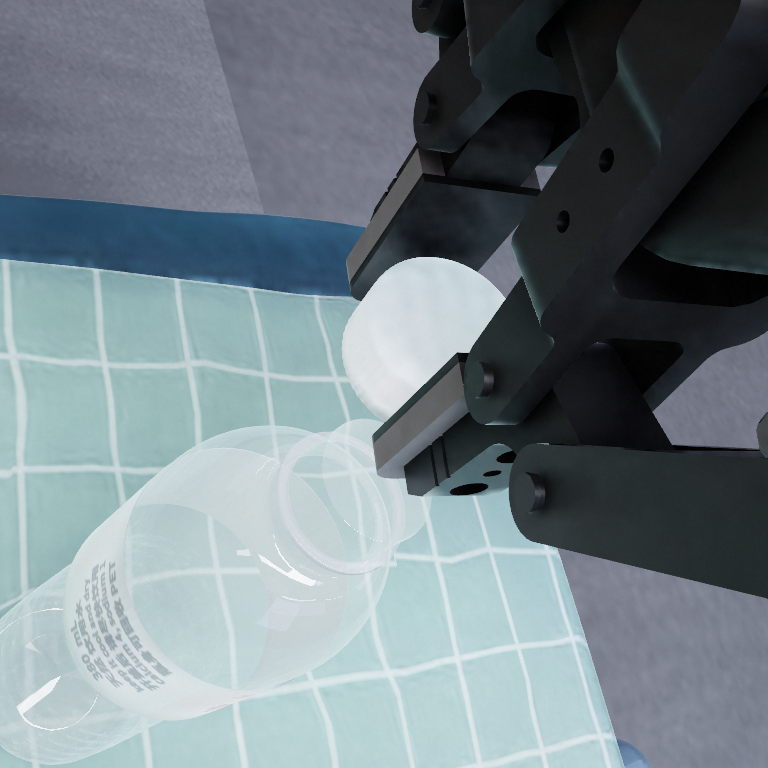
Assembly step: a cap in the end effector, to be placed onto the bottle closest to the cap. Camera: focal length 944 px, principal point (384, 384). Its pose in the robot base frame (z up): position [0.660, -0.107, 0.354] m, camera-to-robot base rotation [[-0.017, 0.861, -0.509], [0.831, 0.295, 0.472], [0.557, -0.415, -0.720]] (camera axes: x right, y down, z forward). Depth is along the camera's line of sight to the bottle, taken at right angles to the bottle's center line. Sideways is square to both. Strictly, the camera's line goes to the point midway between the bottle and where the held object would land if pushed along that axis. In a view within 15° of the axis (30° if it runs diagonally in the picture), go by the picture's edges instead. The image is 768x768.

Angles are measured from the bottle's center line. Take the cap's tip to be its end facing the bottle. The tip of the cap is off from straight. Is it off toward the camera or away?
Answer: away

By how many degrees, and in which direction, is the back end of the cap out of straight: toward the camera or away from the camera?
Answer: 11.3°, toward the camera

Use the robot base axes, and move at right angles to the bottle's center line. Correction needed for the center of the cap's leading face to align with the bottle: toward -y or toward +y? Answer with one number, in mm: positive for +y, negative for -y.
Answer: 6.3

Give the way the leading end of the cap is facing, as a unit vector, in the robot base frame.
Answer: [-0.05, 0.22, -0.97]

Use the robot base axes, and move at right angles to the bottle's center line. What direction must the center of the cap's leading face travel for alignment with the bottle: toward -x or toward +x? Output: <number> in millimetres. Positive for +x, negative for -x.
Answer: 13.5

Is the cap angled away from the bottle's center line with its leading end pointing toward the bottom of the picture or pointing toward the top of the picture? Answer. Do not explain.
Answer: down

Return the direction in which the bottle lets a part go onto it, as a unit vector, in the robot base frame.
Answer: [0.00, 0.00, -1.00]

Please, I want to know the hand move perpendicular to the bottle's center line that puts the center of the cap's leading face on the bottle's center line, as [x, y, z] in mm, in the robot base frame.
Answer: [13.5, 6.3, 0.0]

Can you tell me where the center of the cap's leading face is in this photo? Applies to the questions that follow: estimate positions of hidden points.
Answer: (418, 362)

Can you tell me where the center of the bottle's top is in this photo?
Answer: (379, 478)

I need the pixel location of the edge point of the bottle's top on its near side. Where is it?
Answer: (336, 510)

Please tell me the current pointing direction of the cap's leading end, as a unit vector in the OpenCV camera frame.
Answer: [-0.36, 0.43, 0.83]

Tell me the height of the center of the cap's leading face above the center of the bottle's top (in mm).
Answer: 22.4

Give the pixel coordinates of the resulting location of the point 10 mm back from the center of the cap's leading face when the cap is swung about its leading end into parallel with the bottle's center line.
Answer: (451, 338)

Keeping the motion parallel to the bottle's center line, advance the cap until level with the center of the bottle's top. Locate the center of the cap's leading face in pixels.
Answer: (354, 410)
